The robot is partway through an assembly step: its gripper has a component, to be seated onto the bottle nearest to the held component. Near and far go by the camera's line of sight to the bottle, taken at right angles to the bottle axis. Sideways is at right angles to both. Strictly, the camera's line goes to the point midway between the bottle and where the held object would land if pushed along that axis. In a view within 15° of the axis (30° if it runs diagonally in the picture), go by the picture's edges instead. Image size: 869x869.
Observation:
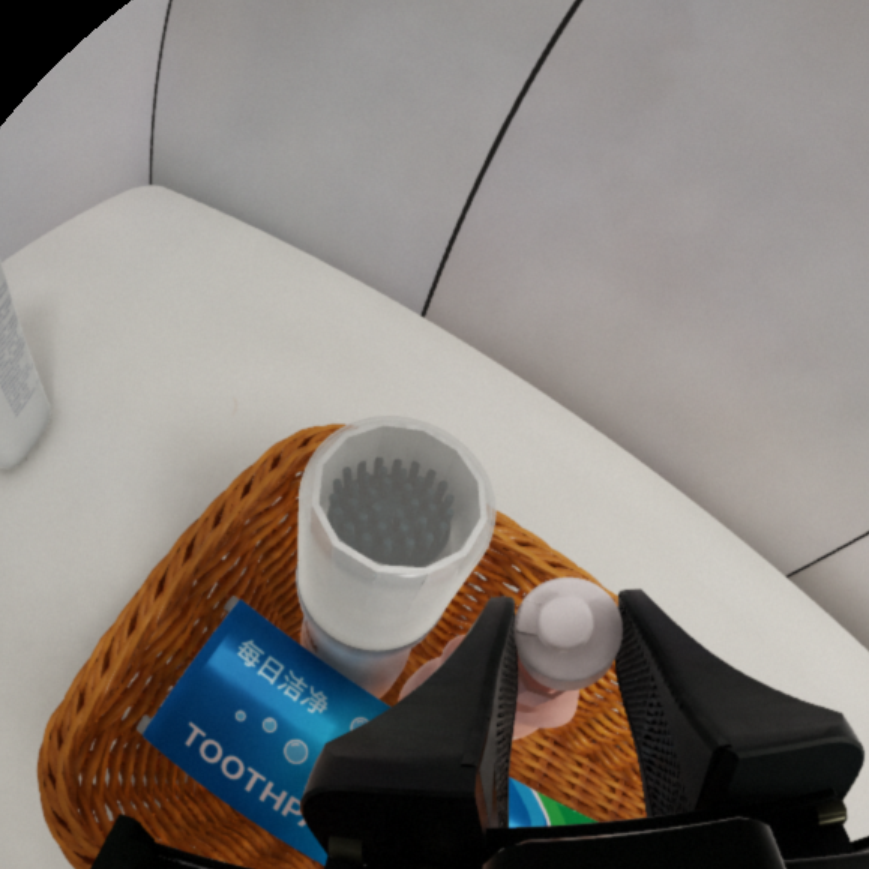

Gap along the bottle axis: 11.4 mm

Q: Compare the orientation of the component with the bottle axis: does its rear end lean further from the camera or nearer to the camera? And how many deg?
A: Nearer, 24 degrees

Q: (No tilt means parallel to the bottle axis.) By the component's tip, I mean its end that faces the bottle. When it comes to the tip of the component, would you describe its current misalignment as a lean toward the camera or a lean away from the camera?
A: Away
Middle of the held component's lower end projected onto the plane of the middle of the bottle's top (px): (547, 654)
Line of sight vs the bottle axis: 29 degrees
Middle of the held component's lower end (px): (567, 643)
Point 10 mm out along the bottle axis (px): (564, 654)

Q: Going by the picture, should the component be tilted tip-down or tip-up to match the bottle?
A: tip-up

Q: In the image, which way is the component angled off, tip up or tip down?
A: Tip down
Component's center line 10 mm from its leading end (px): (568, 632)

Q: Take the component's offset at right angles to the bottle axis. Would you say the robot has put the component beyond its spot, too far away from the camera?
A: Yes

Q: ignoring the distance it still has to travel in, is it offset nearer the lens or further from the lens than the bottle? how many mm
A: further from the lens, 1.6 mm
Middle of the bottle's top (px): (547, 663)
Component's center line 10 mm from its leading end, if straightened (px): (586, 632)
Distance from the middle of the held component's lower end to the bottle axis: 2.6 mm
